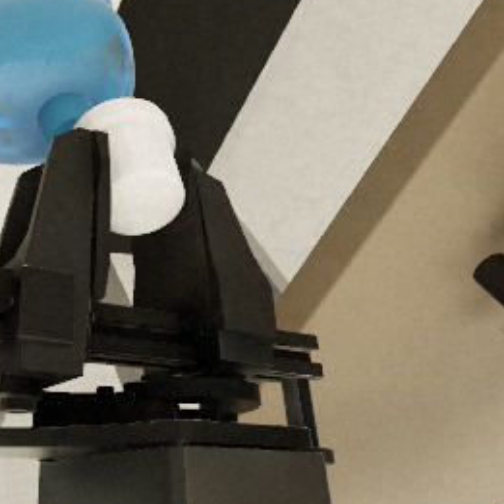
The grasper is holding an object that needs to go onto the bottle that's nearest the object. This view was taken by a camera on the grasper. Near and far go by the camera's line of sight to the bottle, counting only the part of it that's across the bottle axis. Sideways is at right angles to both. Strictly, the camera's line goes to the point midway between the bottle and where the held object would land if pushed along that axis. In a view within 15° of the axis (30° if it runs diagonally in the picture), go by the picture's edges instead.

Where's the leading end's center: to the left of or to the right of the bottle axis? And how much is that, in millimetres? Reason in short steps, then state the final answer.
Leading end at (119, 138), bottle at (78, 143)
Gap along the axis ≈ 2.3 mm
Pushed straight on, it lands at (116, 133)
Its miss has a component of 37.7 px to the right
Scale that way ≈ 4.02 px/mm
Offset = 37.7 / 4.02 = 9.4 mm
Answer: right, 9.4 mm
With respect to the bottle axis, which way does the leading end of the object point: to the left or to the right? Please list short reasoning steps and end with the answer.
Leading end at (119, 138)
20 mm back along its center line: (138, 195)
If it were straight, that would be at (149, 186)
The difference has a component of 13.7 px to the left
At about 4.5 px/mm, that's 13.7 / 4.5 = 3.0 mm
Its back end leans asin(3.0 / 20) = 9° that way, so its leading end points to the right
Answer: right
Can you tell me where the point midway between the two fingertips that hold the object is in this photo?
(121, 155)
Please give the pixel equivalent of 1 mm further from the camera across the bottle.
3.2
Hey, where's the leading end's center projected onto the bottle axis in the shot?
(81, 148)
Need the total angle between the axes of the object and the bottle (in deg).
9°
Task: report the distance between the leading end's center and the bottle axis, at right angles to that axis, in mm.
10.0 mm
